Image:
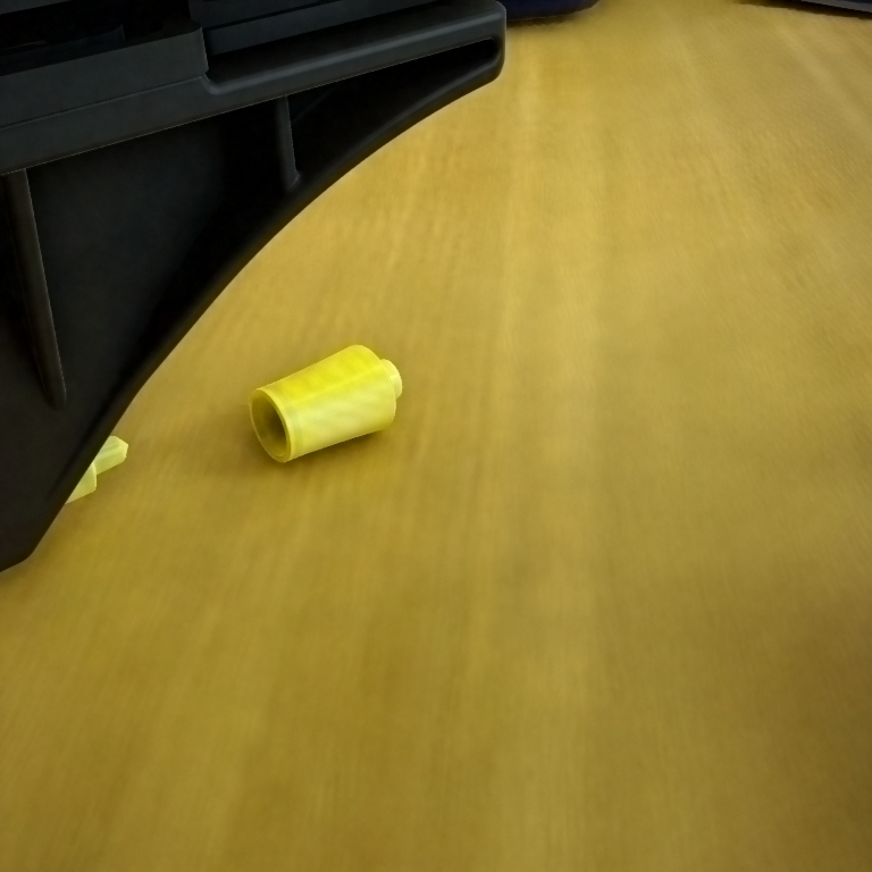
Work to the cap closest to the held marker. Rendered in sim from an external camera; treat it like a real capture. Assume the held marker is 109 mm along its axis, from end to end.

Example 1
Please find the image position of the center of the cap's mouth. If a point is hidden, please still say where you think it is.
[269, 426]
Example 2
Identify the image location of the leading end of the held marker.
[128, 444]
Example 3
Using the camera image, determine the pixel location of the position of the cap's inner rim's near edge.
[281, 422]
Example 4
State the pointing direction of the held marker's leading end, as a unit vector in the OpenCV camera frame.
[0.76, -0.35, 0.56]
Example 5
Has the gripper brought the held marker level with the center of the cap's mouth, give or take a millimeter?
No
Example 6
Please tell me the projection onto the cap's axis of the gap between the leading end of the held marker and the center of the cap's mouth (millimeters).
25.7
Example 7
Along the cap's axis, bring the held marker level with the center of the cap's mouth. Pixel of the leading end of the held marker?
[248, 399]
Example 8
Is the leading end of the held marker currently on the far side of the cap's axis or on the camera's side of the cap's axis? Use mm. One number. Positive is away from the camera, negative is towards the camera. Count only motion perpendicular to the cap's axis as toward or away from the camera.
4.7
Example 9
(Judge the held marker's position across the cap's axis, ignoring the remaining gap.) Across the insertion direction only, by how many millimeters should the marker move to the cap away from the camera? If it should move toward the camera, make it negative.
-4.7 mm
